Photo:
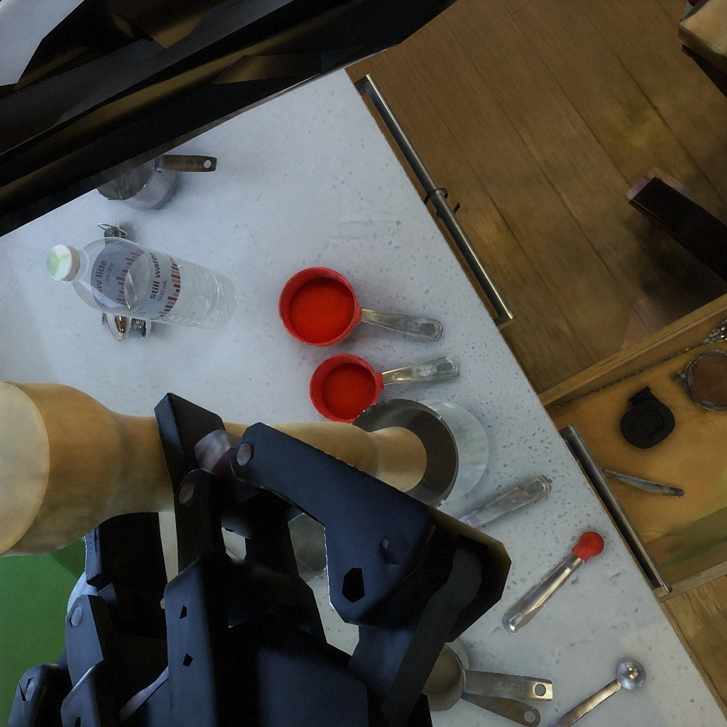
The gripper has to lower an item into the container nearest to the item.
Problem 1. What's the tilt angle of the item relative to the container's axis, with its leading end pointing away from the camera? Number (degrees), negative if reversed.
-2
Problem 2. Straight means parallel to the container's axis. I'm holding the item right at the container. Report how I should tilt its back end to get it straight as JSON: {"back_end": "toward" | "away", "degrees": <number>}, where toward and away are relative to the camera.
{"back_end": "toward", "degrees": 2}
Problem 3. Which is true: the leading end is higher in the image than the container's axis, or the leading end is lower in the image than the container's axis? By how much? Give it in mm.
Higher, 0.2 mm
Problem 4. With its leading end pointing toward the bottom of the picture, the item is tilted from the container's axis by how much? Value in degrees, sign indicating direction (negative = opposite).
4
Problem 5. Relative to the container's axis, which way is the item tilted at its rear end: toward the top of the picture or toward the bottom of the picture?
Up
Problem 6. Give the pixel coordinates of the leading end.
(396, 459)
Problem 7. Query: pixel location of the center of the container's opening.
(398, 459)
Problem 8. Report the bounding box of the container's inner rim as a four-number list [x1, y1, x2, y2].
[343, 400, 457, 519]
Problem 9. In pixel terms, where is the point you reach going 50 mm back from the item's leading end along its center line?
(368, 460)
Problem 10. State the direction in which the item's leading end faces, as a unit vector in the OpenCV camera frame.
[0.37, 0.14, 0.92]
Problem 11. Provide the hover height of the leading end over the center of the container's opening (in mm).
5.7 mm
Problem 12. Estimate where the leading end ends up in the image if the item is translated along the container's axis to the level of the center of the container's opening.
(398, 459)
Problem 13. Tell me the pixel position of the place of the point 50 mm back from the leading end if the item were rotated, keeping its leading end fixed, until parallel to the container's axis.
(372, 465)
